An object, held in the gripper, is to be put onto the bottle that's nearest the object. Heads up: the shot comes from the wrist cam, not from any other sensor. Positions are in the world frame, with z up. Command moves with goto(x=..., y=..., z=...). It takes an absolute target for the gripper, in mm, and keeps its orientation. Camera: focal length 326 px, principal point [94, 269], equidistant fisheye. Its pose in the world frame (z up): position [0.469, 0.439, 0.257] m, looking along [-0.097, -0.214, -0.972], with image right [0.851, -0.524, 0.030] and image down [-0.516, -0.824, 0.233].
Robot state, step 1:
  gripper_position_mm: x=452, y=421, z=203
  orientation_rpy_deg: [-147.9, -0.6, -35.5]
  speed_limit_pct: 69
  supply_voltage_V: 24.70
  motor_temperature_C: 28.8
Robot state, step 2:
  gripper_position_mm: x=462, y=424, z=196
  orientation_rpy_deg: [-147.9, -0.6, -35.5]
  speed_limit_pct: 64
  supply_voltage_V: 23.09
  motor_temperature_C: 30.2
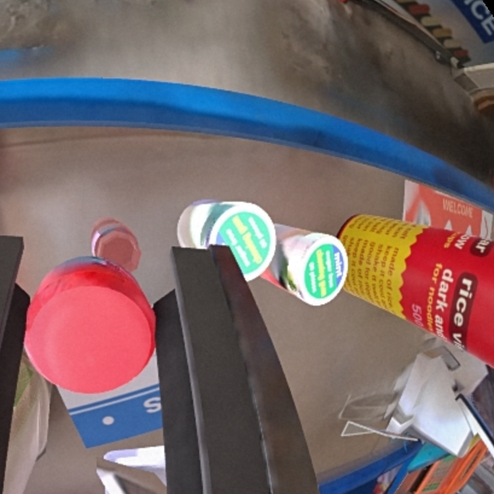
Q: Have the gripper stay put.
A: goto(x=462, y=424, z=196)

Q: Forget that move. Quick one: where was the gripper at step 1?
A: x=452, y=421, z=203
